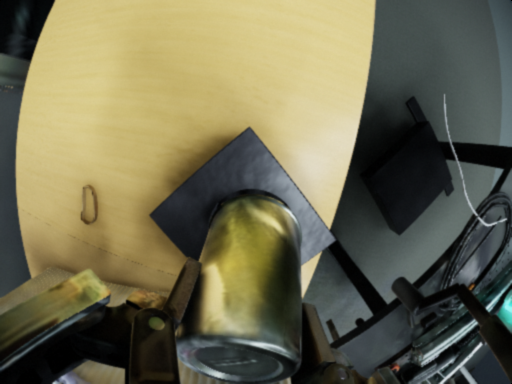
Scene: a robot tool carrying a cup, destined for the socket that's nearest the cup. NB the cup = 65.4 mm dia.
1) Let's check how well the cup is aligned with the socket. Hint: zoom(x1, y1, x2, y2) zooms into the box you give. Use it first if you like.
zoom(100, 94, 390, 384)
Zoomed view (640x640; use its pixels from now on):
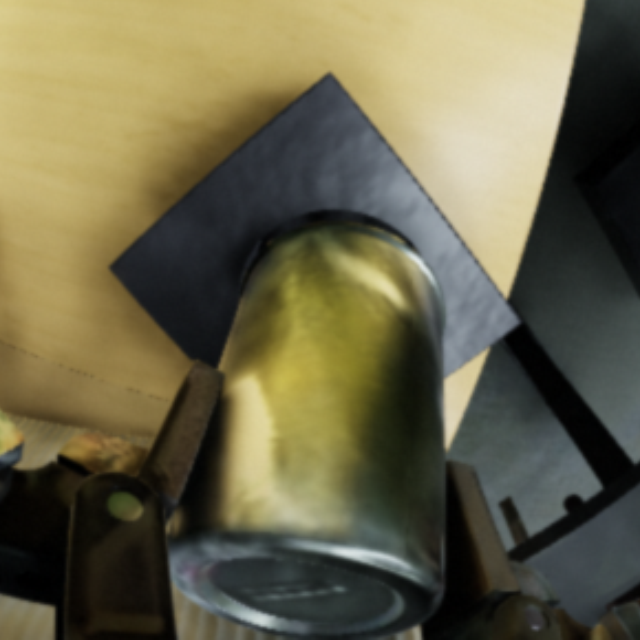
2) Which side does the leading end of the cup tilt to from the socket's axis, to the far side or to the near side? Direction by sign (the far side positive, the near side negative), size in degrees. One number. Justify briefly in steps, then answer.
Leading end at (341, 316)
50 mm back along its center line: (324, 436)
If it were straight, that would be at (342, 408)
The difference has a component of 31.1 px to the far side
At about 3.52 px/mm, that's 31.1 / 3.52 = 8.8 mm
Its back end leans asin(8.8 / 50) = 10° that way, so its leading end points to the near side
So: -10
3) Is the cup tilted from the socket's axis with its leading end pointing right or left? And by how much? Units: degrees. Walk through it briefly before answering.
Leading end at (341, 316)
50 mm back along its center line: (324, 436)
If it were straight, that would be at (342, 408)
The difference has a component of 17.6 px left
At about 4.5 px/mm, that's 17.6 / 4.5 = 3.9 mm
Its back end leans asin(3.9 / 50) = 4° that way, so its leading end points right
So: Right, 4°
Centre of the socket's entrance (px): (337, 307)
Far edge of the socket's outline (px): (336, 392)
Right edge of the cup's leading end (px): (446, 320)
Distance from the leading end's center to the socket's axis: 1.5 mm
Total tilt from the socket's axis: 11°
